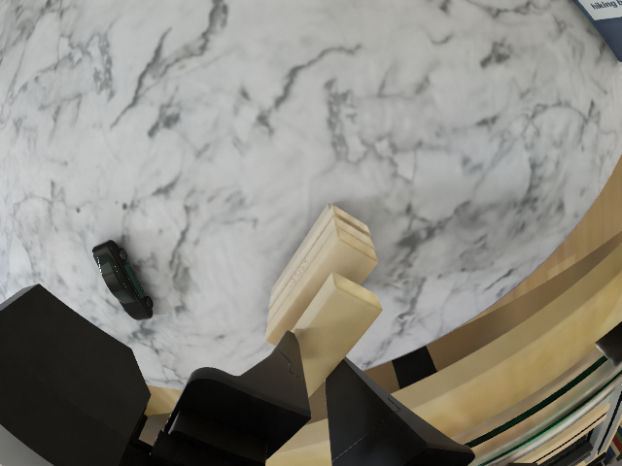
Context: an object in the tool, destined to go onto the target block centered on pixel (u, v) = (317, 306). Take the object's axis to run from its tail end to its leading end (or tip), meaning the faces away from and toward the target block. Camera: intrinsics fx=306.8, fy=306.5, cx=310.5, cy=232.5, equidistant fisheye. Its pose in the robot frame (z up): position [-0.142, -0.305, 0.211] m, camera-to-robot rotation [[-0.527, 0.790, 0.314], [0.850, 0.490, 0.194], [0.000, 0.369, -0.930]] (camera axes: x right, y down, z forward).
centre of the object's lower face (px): (311, 341)
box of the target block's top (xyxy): [263, 236, 380, 358]
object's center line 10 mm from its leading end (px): (312, 354)
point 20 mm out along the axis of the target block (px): (318, 331)
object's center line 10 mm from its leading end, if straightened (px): (311, 355)
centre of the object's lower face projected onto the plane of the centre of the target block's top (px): (311, 325)

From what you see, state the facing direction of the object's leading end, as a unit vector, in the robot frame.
[0.07, 0.01, -1.00]

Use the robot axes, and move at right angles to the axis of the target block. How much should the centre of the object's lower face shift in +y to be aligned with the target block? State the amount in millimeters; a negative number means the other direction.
-4.1

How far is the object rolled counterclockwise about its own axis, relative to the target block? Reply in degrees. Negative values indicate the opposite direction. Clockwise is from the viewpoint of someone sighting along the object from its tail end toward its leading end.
1

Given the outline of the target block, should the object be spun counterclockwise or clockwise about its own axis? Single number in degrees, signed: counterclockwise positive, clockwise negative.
-1

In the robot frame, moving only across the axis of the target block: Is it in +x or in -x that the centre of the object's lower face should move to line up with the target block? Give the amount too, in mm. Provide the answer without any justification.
12.0 mm -x

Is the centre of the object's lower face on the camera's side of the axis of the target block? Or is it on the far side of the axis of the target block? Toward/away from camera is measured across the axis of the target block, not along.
far side

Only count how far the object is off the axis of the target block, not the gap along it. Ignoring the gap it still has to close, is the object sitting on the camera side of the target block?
No

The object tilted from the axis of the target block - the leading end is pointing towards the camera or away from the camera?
away

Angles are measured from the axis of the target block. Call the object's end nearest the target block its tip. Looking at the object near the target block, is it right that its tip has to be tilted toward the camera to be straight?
Yes

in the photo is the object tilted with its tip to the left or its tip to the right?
left

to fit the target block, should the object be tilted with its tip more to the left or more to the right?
right

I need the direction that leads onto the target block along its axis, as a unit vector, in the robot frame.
[0.00, 0.00, -1.00]
